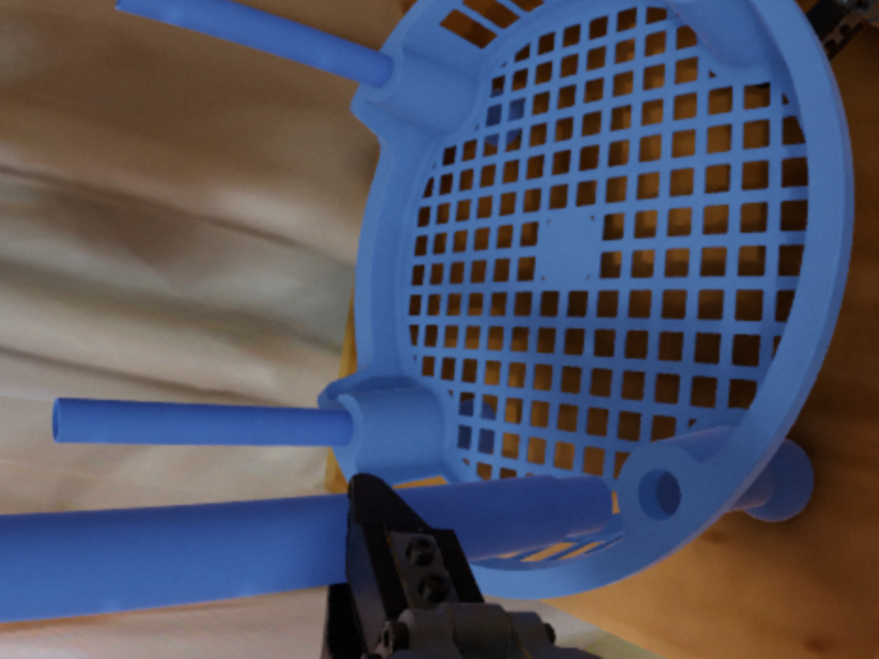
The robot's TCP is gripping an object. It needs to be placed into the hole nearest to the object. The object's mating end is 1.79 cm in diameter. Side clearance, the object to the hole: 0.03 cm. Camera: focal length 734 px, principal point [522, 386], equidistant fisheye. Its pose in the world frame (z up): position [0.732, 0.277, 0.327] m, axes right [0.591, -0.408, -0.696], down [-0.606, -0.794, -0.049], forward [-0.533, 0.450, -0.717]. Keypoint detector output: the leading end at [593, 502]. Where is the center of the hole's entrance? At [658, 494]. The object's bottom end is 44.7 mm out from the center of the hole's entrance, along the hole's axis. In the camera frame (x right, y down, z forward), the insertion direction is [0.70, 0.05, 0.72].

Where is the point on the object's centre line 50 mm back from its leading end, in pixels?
[466, 521]

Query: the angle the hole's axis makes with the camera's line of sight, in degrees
34°

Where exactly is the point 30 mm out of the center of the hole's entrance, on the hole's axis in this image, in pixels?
[609, 500]

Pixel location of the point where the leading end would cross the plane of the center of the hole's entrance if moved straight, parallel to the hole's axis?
[670, 493]

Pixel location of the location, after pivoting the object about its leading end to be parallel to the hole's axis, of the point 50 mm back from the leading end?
[474, 515]

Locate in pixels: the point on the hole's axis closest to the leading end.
[580, 503]

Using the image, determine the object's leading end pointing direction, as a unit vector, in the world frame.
[0.08, -0.01, -1.00]

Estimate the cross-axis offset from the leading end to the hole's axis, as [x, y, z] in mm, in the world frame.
[-4.5, 2.4, 0.0]

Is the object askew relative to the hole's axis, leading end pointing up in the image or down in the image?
Up

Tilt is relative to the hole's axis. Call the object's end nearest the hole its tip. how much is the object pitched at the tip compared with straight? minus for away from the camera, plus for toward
+4°

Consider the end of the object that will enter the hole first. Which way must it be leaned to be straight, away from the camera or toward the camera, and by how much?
Away from the camera, 4°

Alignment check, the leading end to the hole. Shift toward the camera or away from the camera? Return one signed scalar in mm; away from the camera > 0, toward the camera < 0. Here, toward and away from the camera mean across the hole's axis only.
5.1

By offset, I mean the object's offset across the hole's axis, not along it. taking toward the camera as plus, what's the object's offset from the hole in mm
+5.1 mm

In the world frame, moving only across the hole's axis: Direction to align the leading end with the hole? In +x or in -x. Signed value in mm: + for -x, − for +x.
4.5
